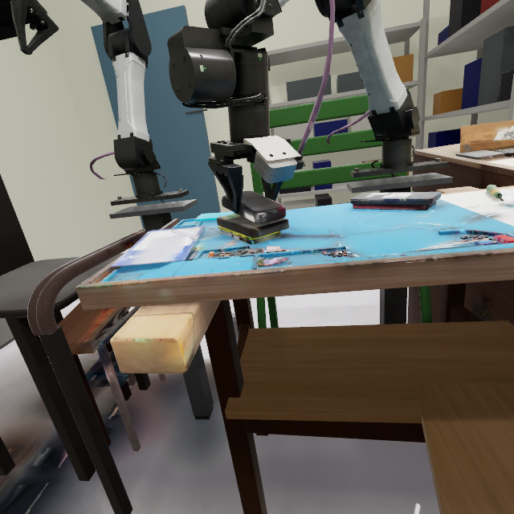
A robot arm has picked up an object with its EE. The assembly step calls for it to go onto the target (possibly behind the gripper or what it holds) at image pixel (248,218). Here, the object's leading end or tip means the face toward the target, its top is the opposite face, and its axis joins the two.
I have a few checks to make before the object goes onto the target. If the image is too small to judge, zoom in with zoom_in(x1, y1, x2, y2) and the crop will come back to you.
zoom_in(200, 140, 330, 270)
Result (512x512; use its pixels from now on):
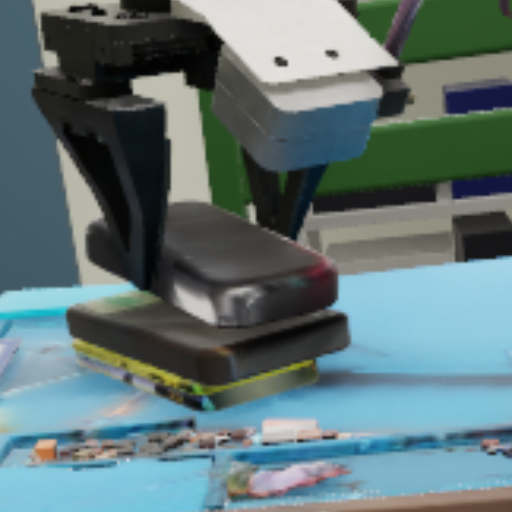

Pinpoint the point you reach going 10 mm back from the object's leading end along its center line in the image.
(203, 254)

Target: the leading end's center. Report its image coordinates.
(204, 278)

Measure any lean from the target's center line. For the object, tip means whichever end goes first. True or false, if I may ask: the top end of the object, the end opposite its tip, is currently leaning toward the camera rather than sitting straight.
True

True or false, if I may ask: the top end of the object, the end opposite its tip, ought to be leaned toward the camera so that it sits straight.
False

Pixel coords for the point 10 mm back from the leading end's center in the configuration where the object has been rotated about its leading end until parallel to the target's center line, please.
(201, 254)

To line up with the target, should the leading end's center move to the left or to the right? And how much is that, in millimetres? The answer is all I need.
6.5 mm left

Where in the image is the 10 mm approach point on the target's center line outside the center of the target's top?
(189, 284)

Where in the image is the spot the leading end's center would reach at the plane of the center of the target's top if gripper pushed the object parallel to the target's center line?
(208, 304)

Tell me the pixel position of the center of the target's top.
(192, 308)

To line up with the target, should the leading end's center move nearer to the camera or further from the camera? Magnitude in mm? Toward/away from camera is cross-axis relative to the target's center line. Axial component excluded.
Can't tell exactly from this view: probably between 15.0 mm nearer and 11.0 mm further. I'd look again from closer, or from another side.

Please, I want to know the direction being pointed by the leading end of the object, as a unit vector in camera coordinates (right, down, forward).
[0.03, 0.89, 0.46]

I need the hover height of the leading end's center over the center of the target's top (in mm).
10.7

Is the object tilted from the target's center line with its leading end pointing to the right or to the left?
left
